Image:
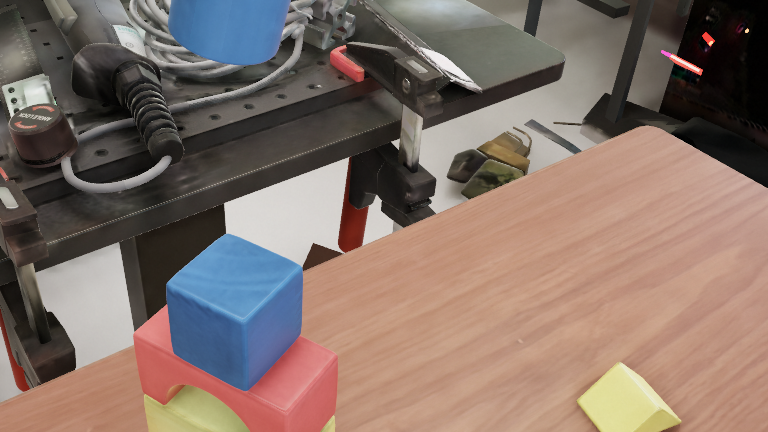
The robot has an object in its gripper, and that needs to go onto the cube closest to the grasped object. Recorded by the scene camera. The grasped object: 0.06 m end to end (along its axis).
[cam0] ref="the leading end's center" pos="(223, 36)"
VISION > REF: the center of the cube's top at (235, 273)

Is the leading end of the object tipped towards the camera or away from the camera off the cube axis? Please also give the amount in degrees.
Away, 3 degrees
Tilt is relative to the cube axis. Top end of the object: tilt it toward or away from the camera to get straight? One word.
away
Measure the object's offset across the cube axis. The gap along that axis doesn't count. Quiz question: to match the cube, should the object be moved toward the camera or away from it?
Toward it
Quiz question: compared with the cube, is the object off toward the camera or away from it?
Away from it
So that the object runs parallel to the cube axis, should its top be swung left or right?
Left
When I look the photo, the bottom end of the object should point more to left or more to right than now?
right
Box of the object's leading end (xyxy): [167, 8, 278, 67]
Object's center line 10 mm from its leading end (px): (230, 3)
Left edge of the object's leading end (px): (166, 26)
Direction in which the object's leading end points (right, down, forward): [-0.29, 0.75, 0.60]
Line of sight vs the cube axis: 48 degrees
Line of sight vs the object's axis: 62 degrees
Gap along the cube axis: 63.0 mm
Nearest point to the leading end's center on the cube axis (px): (225, 81)
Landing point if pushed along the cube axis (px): (232, 220)
